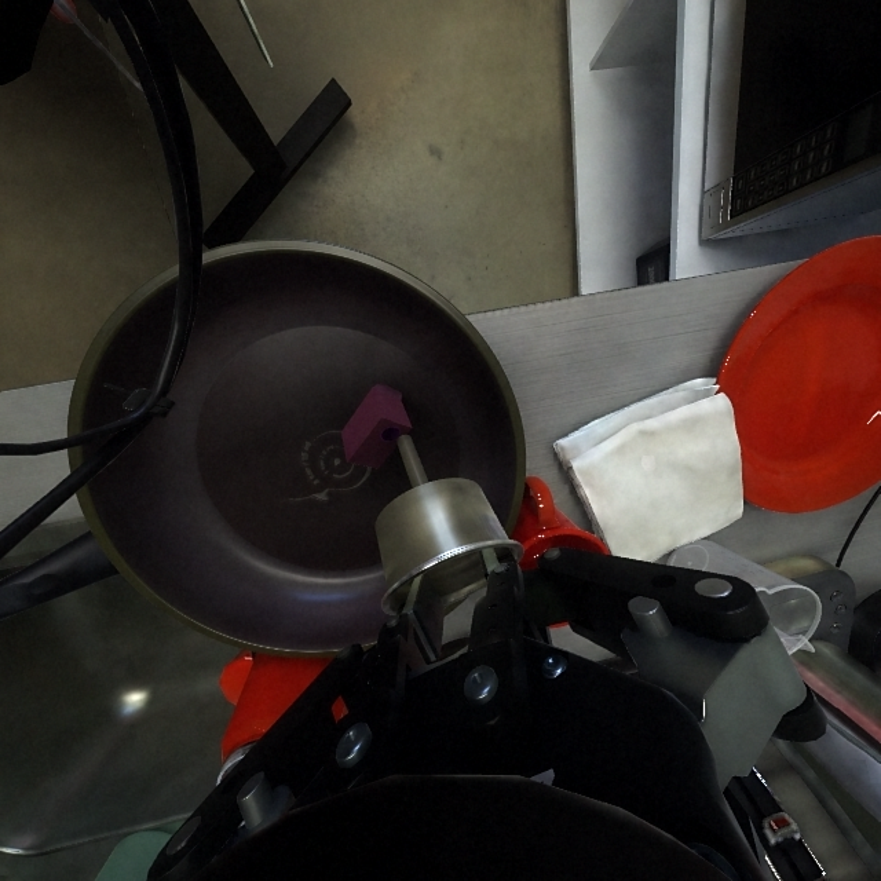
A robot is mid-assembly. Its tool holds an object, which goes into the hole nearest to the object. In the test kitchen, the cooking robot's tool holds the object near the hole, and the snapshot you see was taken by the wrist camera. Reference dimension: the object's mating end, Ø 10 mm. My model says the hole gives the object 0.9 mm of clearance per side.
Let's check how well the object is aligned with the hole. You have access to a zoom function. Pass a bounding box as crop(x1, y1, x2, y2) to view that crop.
crop(330, 370, 470, 510)
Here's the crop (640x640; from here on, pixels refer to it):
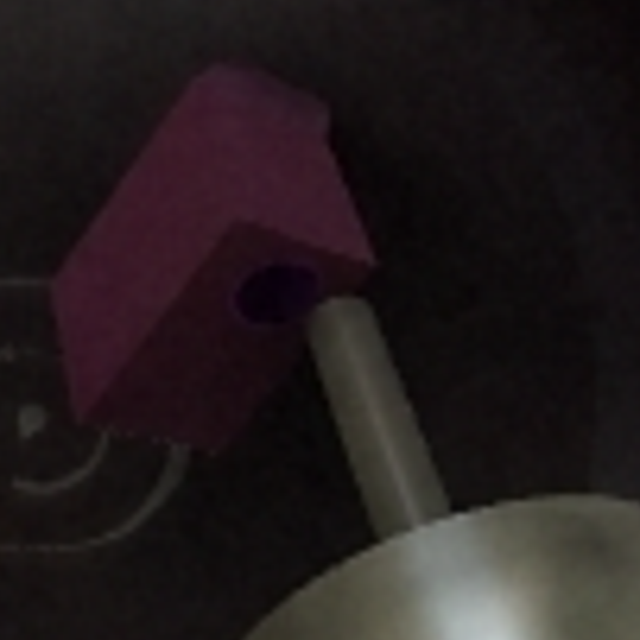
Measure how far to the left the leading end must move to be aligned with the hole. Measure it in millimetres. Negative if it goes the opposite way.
6.7
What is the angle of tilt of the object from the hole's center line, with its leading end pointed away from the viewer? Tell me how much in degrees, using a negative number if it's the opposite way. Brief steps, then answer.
If it were straight, the object would be seen about 48° from end-on
It's seen about 48° from end-on
Its back end leans 48 - 48 = 0°
Answer: 0
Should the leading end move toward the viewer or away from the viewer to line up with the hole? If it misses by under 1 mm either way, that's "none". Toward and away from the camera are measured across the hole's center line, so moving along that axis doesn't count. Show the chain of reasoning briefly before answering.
Leading end at (339, 321), hole at (278, 294)
Gap along the axis ≈ 0.6 mm
Pushed straight in, it lands at (337, 318)
Its miss has a component of 41.7 px away from the viewer
Scale that way ≈ 4.86 px/mm
Offset = 41.7 / 4.86 = 8.6 mm
Answer: toward
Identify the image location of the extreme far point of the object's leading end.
(346, 343)
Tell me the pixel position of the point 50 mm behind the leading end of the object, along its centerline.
(446, 613)
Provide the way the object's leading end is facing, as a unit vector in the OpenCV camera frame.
[-0.34, -0.70, 0.63]
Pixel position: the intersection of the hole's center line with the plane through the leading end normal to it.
(279, 297)
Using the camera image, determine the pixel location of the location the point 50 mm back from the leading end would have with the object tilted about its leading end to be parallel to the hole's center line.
(445, 611)
